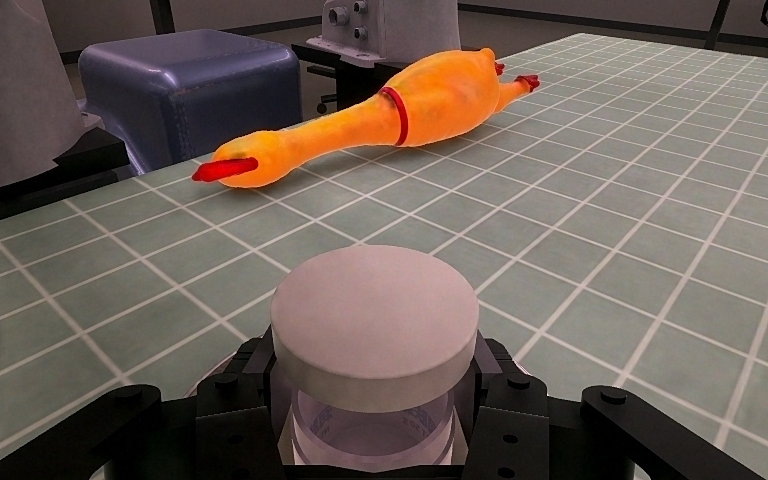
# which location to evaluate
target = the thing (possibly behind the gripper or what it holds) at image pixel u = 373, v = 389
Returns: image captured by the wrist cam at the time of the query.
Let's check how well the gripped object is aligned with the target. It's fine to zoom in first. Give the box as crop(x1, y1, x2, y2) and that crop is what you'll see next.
crop(210, 160, 530, 480)
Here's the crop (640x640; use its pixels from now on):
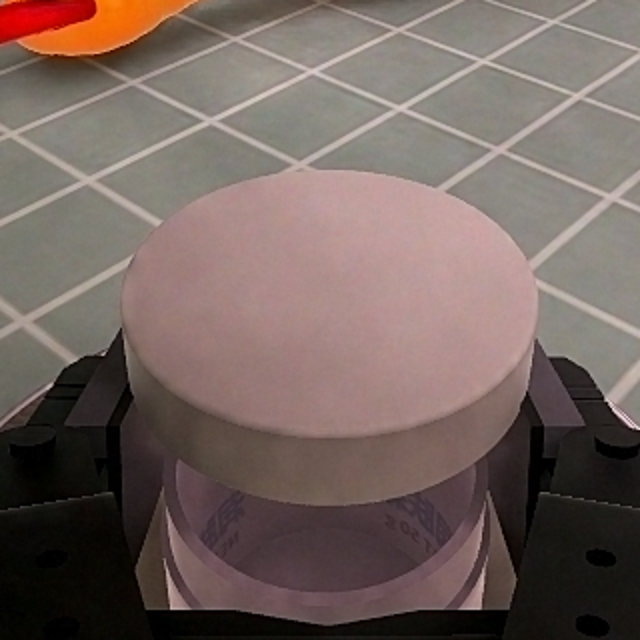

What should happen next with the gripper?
Shift the gripped object 0.0032 m closer to the camera. Then guide it straight on.

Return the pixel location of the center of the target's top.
[326, 458]

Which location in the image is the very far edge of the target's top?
[327, 347]

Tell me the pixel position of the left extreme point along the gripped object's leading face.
[131, 344]

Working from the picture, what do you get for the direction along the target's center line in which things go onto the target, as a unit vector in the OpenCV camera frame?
[-0.02, 0.85, 0.53]

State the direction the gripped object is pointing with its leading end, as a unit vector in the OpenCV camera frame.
[-0.02, 0.85, 0.52]

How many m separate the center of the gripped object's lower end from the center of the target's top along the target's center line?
0.0181 m

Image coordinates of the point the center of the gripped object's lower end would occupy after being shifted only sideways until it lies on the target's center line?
[327, 362]

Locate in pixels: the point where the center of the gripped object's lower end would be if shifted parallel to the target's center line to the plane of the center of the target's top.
[328, 441]

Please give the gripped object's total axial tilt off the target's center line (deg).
0
